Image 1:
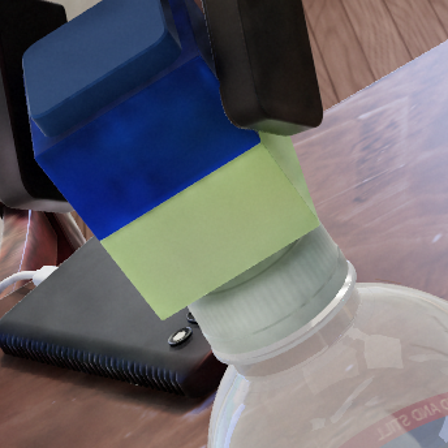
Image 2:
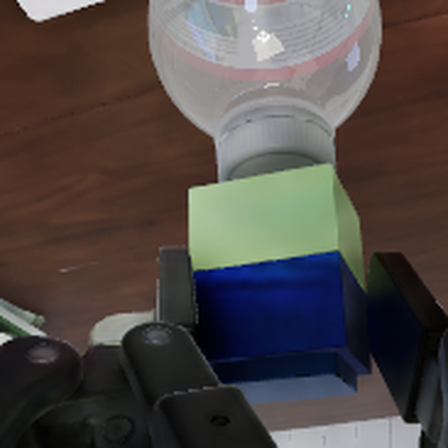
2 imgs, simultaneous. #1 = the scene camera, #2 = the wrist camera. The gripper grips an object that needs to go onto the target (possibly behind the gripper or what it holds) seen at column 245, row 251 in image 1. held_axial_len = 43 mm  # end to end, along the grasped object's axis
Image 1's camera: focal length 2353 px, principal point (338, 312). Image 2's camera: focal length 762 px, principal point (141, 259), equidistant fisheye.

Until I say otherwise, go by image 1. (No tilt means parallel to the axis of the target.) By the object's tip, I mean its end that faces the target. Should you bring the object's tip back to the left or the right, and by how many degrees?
The left, 3°

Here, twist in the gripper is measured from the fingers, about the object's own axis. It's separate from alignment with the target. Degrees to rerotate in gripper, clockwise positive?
+26°

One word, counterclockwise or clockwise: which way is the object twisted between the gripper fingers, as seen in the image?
counterclockwise

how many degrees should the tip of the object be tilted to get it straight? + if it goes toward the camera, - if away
+7°

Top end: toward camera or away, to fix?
away
